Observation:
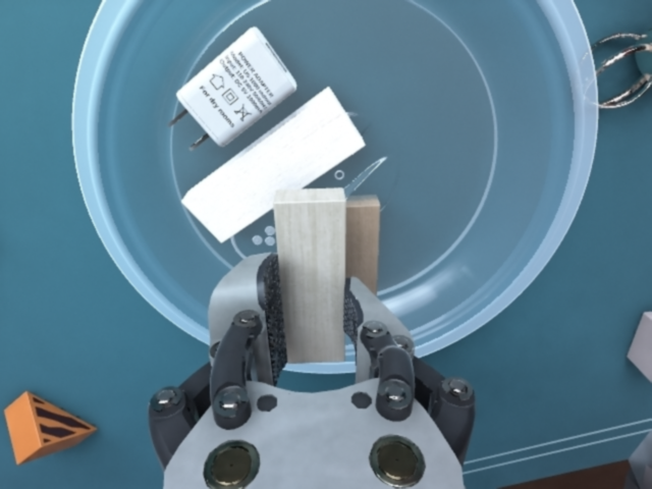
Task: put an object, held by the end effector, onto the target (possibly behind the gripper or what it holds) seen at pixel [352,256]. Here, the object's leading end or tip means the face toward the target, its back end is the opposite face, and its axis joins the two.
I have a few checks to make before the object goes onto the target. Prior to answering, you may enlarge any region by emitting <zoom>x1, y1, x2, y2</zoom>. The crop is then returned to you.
<zoom>170, 130, 400, 360</zoom>
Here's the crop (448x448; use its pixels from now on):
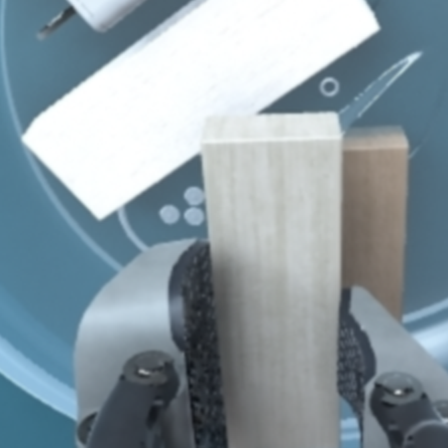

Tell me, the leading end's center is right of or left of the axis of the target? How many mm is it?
left, 21.1 mm

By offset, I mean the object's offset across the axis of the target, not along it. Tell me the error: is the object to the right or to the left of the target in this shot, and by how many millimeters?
To the left, 21.1 millimeters

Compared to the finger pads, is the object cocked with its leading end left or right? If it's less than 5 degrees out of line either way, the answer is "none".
none

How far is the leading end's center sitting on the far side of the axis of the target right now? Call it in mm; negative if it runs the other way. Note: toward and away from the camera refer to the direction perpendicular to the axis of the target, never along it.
-5.0

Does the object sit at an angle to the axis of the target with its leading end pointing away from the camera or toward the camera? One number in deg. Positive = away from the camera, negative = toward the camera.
0.8
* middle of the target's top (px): [354, 246]
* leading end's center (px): [278, 281]
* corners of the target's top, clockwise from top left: [297, 149], [411, 144], [403, 330], [304, 335]
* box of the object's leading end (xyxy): [205, 111, 337, 418]
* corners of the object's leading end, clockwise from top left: [205, 115], [337, 111], [336, 414], [231, 418]
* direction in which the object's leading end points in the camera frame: [-0.03, -0.49, 0.87]
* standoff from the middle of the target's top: 21.2 mm
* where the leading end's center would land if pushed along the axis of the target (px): [277, 238]
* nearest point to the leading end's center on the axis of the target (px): [362, 289]
